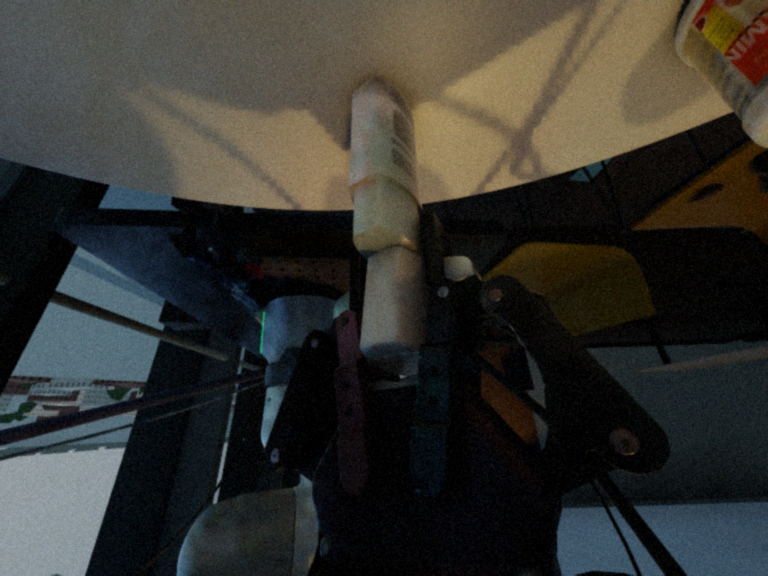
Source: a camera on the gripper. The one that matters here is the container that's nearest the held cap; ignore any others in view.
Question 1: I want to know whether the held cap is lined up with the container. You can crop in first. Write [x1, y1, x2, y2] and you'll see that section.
[300, 190, 520, 410]
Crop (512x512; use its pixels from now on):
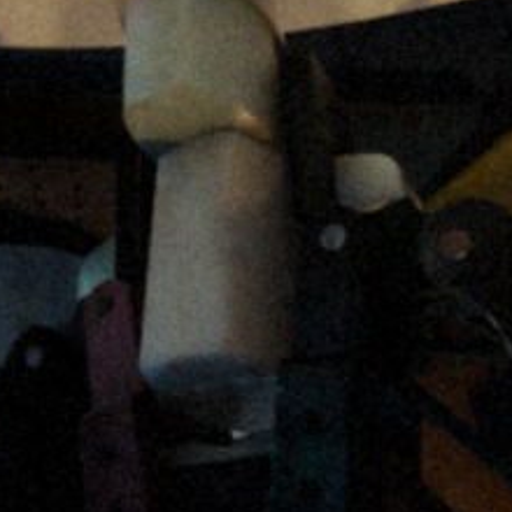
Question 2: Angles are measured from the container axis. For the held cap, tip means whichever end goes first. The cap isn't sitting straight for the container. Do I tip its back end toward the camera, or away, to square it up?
Away
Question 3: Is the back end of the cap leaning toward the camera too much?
Yes
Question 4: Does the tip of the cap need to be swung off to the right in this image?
No.
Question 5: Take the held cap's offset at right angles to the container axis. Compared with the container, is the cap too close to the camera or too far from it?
Too far
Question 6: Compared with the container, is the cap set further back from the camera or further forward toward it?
Further back
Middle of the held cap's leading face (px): (248, 203)
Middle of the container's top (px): (211, 147)
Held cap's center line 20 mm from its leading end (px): (248, 287)
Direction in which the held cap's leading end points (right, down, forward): [0.05, -0.84, 0.53]
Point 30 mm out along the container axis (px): (217, 291)
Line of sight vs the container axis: 58°
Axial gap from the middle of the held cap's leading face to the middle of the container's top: 5 mm
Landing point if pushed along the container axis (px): (247, 180)
